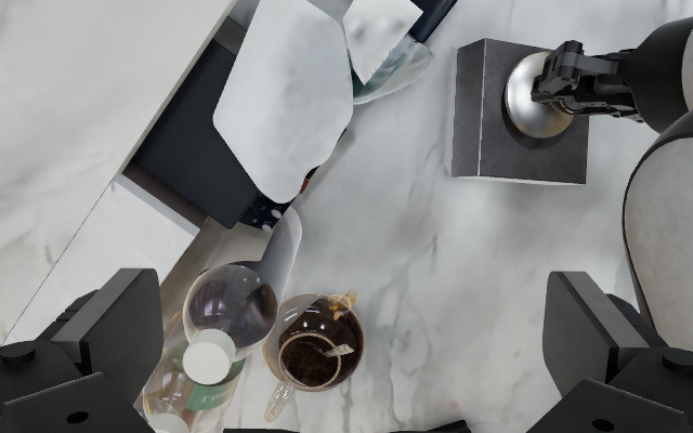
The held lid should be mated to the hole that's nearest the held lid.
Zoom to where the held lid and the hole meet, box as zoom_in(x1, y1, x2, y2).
zoom_in(420, 0, 640, 220)
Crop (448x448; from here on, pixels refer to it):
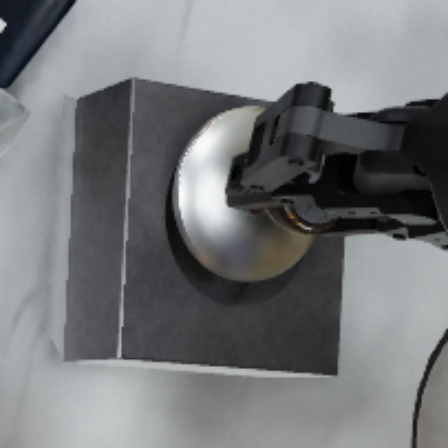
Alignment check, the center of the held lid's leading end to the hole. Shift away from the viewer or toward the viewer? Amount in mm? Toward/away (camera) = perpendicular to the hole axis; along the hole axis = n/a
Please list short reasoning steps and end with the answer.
Leading end at (248, 195), hole at (239, 217)
Gap along the axis ≈ 9.3 mm
Pushed straight in, it lands at (234, 198)
Its miss has a component of 1.5 px toward the viewer
Scale that way ≈ 1.9 px/mm
Offset = 1.5 / 1.9 = 0.8 mm
Answer: Away, 0.8 mm
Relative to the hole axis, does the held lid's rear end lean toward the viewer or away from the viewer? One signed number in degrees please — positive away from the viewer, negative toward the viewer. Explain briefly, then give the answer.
Leading end at (248, 195)
10 mm back along its center line: (262, 193)
If it were straight, that would be at (264, 191)
The difference has a component of 2.0 px toward the viewer
At about 1.95 px/mm, that's 2.0 / 1.95 = 1.0 mm
Its rear end leans asin(1.0 / 10) = 6° that way, so its leading end points away from the viewer
Answer: -6
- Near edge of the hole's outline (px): (166, 232)
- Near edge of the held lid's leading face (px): (173, 209)
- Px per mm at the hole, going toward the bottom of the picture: 2.3
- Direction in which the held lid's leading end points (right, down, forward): [-0.30, -0.11, 0.95]
